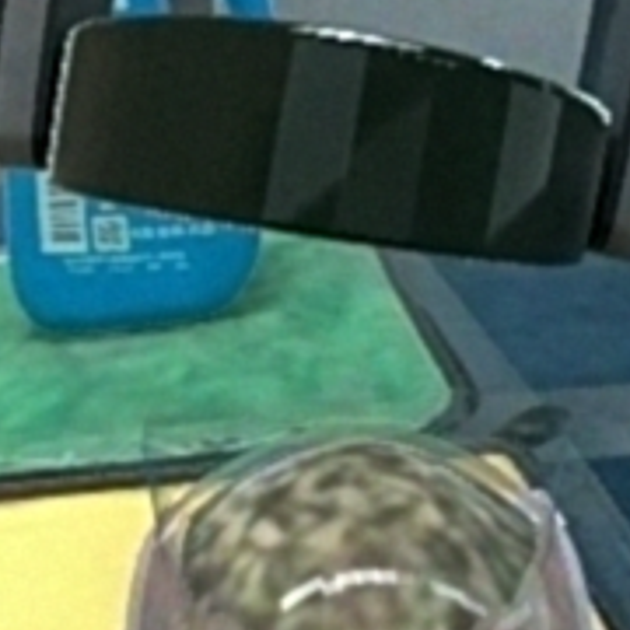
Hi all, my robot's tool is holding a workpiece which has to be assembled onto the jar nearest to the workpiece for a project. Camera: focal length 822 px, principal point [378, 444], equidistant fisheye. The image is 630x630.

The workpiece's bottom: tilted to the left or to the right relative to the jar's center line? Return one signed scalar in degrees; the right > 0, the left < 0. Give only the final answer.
-10.3
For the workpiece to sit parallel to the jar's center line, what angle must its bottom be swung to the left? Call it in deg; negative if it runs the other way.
-10.3
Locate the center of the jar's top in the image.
[355, 477]
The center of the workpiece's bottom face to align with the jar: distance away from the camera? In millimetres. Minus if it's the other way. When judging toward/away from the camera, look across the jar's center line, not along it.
2.3
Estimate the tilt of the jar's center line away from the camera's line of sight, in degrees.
56.0°
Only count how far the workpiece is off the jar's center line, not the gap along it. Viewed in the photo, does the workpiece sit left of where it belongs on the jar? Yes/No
Yes
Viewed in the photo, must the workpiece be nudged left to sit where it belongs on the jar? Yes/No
No
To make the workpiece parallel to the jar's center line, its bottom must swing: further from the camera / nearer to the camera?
Further
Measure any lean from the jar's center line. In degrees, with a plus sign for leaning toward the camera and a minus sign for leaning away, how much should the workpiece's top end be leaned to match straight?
+11.2°
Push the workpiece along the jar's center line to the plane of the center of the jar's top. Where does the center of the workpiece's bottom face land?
[325, 487]
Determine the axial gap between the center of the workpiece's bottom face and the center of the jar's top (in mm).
40.6 mm
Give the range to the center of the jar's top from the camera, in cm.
12.1 cm
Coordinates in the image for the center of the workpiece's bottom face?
[316, 211]
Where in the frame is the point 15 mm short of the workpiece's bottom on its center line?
[337, 90]
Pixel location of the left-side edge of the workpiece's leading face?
[61, 179]
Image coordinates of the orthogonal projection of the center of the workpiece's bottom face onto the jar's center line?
[352, 205]
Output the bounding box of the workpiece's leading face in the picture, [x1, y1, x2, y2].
[47, 177, 580, 270]
